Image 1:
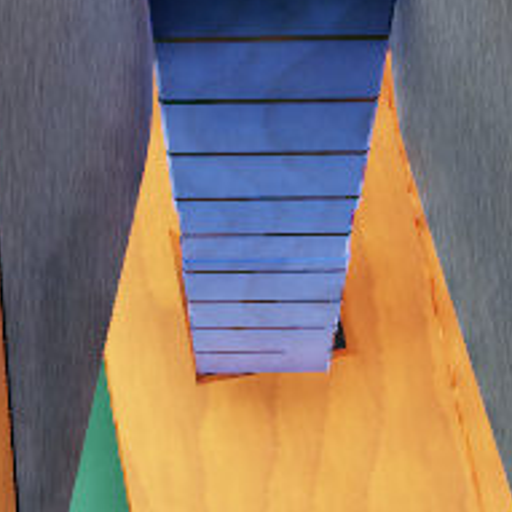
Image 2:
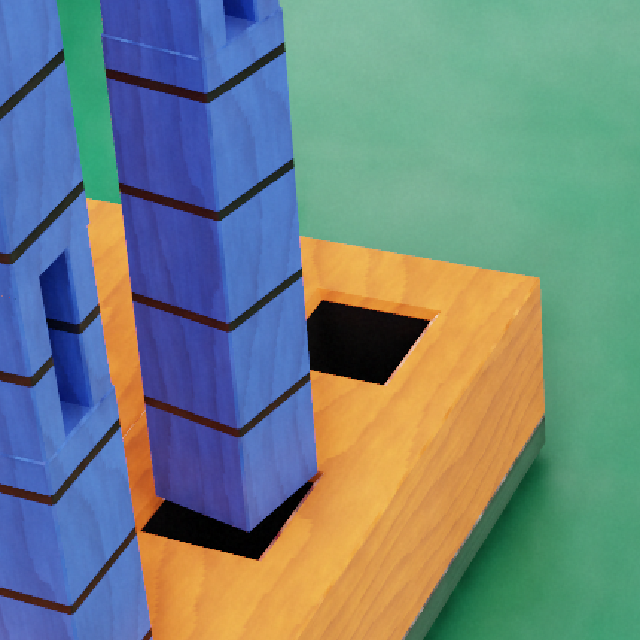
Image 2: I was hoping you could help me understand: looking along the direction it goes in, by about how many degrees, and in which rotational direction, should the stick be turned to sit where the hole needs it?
10° counterclockwise
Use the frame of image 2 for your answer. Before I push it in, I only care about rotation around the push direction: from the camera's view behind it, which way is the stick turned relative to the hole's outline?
Clockwise
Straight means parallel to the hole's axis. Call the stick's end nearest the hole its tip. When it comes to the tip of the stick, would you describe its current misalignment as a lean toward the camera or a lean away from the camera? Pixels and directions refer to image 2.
Toward
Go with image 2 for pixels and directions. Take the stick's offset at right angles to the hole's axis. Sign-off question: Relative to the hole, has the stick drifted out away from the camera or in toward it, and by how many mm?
Out away from the camera, 2 mm
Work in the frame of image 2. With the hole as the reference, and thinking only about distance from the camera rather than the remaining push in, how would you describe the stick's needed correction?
Closer to the camera
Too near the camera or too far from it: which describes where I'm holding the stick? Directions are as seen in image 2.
Too far from it.
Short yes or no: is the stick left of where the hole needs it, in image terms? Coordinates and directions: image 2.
No
